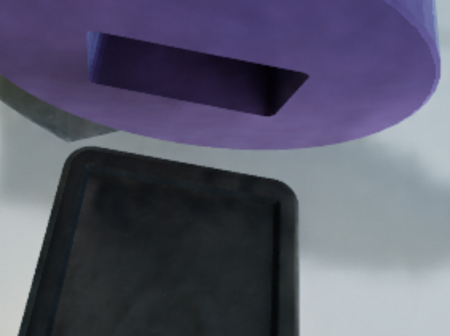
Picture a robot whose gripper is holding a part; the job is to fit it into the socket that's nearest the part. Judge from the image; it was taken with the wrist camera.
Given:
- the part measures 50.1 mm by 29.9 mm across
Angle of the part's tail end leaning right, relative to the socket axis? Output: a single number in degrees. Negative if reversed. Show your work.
Leading end at [176, 183]
30 mm back along its center line: [157, 327]
If it were straight, that would be at [154, 328]
The difference has a component of 2.4 px right
At about 4.9 px/mm, that's 2.4 / 4.9 = 0.5 mm
Its tail end leans asin(0.5 / 30) = 1° that way, so its leading end points left
Answer: 1
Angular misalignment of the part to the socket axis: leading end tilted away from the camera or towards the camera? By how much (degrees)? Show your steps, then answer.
If it were straight, the part would be seen about 77° from end-on
It's seen about 70° from end-on
Its tail end leans 77 - 70 = 7° towards the camera, so its leading end points away from the camera
Answer: 7° away
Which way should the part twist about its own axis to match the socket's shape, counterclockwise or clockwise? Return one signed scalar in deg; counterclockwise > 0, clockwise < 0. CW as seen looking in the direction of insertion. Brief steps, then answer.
Across its leading end, its midline runs from [78, 165] to [273, 200]
Matched to the socket, that would run from [78, 165] to [273, 200]
So it's rolled about 0°
Answer: 0
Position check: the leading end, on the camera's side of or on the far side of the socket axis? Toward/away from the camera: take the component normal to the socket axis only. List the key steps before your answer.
Leading end at [176, 183], socket at [189, 78]
Gap along the axis ≈ 24.7 mm
Pushed straight in, it lands at [191, 86]
Its miss has a component of 7.9 px away from the camera
Scale that way ≈ 1.57 px/mm
Offset = 7.9 / 1.57 = 5.0 mm
Answer: far side
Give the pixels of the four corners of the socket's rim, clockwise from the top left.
[86, 29], [311, 74], [272, 117], [88, 82]
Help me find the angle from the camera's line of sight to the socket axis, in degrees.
66
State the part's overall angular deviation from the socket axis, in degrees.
7
